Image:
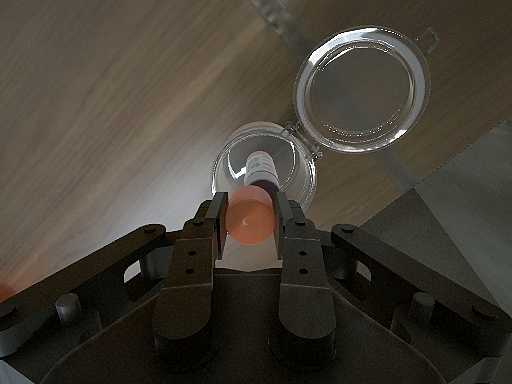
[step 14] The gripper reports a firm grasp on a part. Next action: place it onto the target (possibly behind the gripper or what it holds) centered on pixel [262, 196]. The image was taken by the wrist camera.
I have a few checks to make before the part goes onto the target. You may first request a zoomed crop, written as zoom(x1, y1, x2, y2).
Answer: zoom(210, 150, 320, 260)
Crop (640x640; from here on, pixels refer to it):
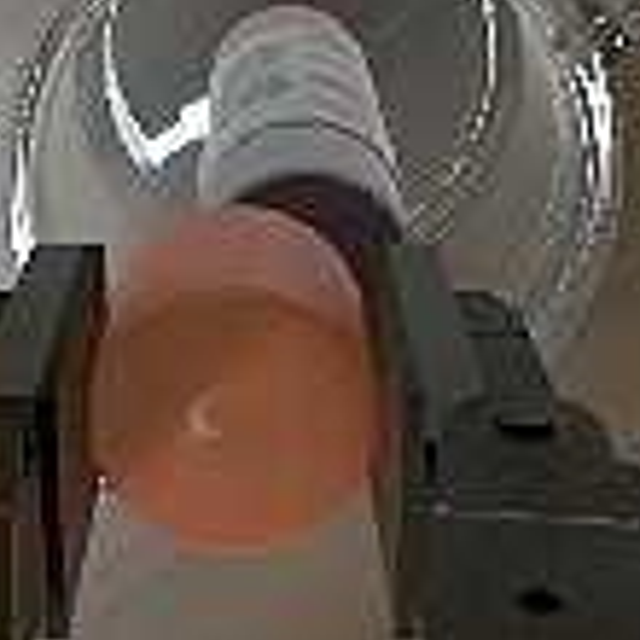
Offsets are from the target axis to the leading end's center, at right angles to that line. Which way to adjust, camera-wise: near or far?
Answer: Near.
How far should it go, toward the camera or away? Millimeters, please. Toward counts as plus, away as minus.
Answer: +2 mm
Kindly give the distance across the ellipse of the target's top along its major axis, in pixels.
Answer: 222
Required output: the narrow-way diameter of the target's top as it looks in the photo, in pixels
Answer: 207
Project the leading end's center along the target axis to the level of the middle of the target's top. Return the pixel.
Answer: [237, 290]
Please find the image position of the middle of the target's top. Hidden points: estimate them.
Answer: [306, 272]
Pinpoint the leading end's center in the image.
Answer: [236, 328]
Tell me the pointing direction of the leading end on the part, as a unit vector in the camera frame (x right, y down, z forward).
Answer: [-0.01, -0.32, 0.95]
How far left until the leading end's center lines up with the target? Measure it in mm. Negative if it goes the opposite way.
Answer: -8
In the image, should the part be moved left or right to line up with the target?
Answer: Right
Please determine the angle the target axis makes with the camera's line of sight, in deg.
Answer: 20
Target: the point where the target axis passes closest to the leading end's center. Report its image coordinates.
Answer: [309, 309]
